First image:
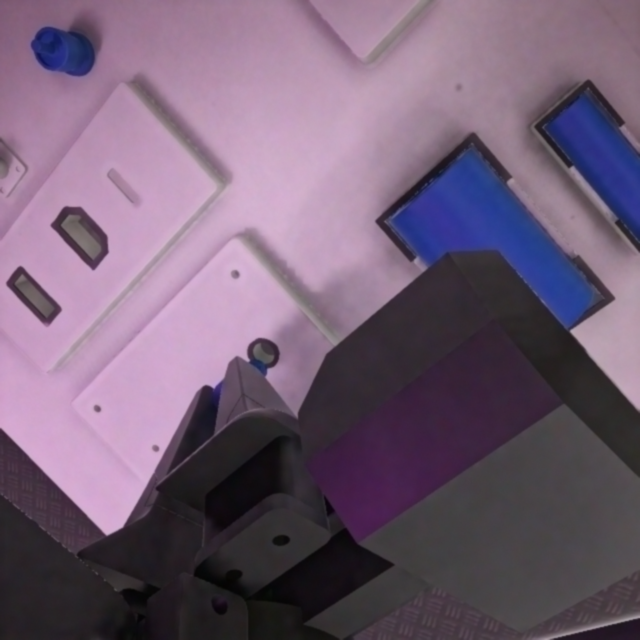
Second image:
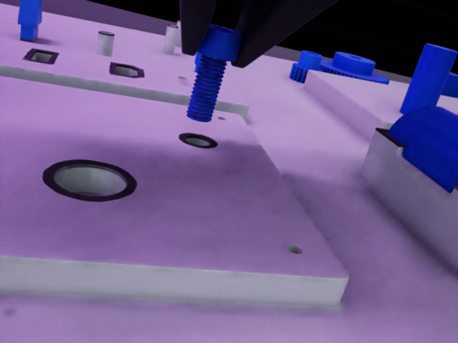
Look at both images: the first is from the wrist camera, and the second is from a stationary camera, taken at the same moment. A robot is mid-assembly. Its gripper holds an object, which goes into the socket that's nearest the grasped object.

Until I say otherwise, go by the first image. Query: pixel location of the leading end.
(256, 369)
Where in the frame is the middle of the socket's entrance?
(263, 353)
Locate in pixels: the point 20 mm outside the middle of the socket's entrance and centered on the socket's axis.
(245, 374)
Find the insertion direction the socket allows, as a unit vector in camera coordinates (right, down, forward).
[0.22, -0.30, 0.93]
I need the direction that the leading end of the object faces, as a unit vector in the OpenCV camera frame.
[0.21, -0.27, 0.94]
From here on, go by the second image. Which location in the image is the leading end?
(198, 117)
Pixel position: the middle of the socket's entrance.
(198, 140)
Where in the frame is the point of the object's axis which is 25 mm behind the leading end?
(217, 38)
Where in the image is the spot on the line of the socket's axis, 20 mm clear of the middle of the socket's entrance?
(210, 81)
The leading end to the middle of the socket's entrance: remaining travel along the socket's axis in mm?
8.5 mm
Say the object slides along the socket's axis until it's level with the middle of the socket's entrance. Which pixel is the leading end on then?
(193, 142)
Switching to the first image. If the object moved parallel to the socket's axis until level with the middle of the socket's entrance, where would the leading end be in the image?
(264, 360)
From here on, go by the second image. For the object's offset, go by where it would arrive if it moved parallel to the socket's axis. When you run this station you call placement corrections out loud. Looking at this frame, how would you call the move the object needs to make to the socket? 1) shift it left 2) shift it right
2
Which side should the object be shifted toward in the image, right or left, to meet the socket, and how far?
Right, 1.3 mm
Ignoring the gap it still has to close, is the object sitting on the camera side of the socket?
Yes
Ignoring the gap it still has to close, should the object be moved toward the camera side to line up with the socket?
No
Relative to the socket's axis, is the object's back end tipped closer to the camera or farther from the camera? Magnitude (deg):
farther, 1°
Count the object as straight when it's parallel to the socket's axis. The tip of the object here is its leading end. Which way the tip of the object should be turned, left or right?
It should be turned to the right.
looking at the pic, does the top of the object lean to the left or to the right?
right
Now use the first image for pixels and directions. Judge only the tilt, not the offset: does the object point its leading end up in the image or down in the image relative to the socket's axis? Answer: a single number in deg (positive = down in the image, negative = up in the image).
1
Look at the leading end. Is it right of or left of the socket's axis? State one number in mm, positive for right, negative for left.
0.2
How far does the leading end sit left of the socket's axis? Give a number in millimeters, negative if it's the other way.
-0.2
